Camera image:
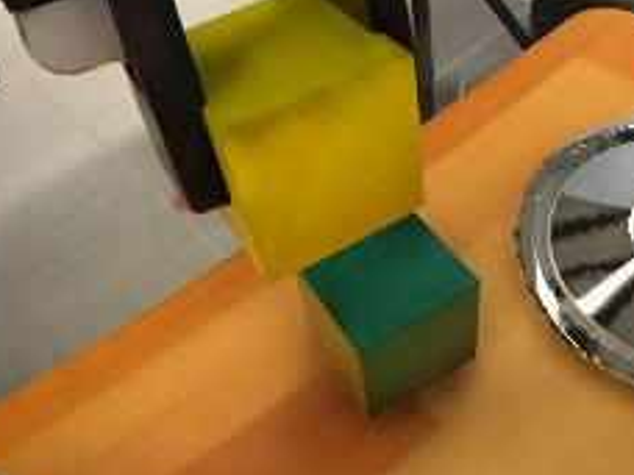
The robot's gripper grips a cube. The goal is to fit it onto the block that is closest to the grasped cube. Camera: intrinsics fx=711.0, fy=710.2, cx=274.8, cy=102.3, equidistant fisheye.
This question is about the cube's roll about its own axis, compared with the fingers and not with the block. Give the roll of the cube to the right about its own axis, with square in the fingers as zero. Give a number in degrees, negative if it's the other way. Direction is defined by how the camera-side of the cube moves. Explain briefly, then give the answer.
Across its bottom, its midline runs from (229, 227) to (376, 156)
Square in the fingers, that would run from (229, 227) to (377, 157)
So it's rolled about 1° to the right
=> +1
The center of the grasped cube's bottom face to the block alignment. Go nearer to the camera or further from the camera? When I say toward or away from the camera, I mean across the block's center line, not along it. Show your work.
Bottom at (305, 191), block at (383, 269)
Gap along the axis ≈ 31.5 mm
Pushed straight on, it lands at (327, 302)
Its miss has a component of 23.8 px nearer to the camera
Scale that way ≈ 3.84 px/mm
Offset = 23.8 / 3.84 = 6.2 mm
=> further
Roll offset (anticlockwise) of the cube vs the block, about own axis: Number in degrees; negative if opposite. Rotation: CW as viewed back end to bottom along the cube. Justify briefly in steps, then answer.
Across its bottom, its midline runs from (229, 227) to (376, 156)
Matched to the block, that would run from (229, 227) to (376, 156)
So it's rolled about 0°
=> 0
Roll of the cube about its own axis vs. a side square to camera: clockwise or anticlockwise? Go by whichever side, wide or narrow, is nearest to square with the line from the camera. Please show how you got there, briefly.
Across its bottom, its midline runs from (229, 227) to (376, 156)
Square to the camera, that would run from (222, 209) to (387, 172)
So it's rolled about 19° anticlockwise
=> anticlockwise
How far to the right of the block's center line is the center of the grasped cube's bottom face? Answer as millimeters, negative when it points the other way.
-12.1
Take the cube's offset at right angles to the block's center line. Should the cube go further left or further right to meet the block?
right
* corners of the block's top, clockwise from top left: (287, 255), (402, 197), (484, 281), (358, 354)
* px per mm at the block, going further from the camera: 3.7
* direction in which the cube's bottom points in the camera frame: [0.19, 0.80, 0.57]
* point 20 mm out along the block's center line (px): (376, 202)
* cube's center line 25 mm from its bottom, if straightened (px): (280, 71)
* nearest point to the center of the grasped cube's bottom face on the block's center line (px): (370, 156)
